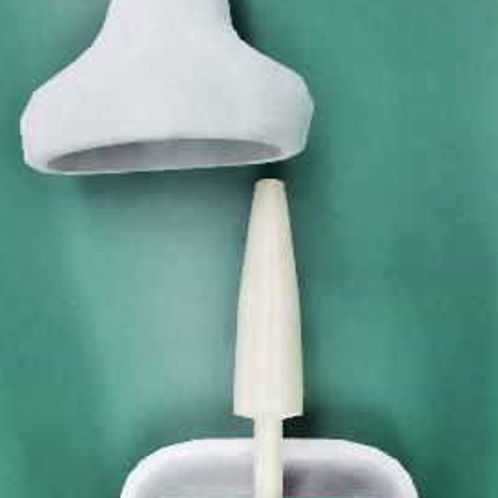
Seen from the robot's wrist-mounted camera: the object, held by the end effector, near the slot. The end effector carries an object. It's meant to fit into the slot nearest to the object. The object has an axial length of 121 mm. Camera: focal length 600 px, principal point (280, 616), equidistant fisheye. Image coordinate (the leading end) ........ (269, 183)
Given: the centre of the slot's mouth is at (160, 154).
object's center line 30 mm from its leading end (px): (268, 469)
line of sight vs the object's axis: 66 degrees
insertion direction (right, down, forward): [0.03, -0.89, -0.45]
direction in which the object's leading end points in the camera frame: [0.00, -0.95, -0.30]
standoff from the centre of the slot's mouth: 1.6 mm
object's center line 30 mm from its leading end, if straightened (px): (263, 462)
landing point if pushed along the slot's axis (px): (270, 169)
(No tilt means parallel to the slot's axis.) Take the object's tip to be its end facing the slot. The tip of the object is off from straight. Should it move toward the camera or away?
toward
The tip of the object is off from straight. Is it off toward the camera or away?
away
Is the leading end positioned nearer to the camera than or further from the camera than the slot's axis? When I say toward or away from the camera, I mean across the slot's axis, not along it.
further
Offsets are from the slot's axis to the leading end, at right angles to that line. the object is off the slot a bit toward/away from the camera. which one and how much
away, 5.6 mm
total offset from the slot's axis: 11.9 mm
